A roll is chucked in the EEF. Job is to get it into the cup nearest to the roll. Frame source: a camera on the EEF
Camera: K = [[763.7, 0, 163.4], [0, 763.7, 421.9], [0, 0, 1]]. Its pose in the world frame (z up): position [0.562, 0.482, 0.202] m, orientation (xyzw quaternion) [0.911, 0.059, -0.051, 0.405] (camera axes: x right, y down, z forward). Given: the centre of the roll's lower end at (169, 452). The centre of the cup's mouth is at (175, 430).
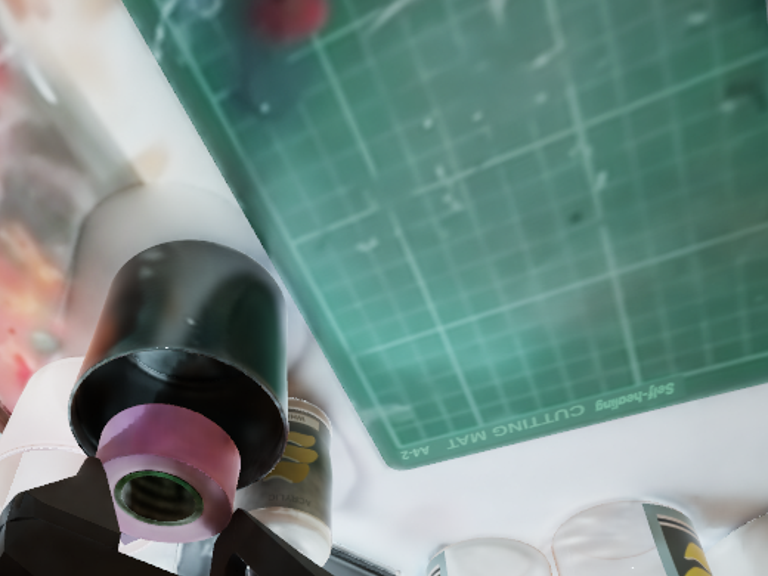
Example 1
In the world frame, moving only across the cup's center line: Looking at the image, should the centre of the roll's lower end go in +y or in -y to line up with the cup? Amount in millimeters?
5.1 mm +y
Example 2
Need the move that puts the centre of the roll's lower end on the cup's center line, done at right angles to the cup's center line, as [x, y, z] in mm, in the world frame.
[0.9, 5.1, 0.0]
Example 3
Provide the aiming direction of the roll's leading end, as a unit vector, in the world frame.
[0.03, 0.01, -1.00]
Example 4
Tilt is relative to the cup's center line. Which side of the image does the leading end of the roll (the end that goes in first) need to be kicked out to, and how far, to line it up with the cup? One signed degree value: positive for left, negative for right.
1.6°
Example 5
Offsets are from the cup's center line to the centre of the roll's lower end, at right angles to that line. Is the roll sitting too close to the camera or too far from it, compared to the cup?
Too far
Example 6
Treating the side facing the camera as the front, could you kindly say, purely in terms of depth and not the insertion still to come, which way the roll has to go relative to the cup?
Toward the front
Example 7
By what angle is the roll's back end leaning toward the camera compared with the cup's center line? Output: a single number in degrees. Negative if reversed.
-0.8
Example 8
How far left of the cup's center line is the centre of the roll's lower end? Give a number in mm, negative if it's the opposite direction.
0.7
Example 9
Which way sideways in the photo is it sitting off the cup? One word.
left
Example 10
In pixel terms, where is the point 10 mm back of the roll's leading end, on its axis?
(163, 479)
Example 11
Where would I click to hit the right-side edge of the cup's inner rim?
(281, 449)
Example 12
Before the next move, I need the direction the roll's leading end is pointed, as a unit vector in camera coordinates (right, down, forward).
[0.17, -0.74, 0.66]
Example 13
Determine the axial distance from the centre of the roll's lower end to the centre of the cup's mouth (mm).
4.4
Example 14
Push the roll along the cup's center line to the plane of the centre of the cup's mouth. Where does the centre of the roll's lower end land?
(171, 441)
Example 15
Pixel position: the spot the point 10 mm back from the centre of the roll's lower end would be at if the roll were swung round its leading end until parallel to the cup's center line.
(164, 479)
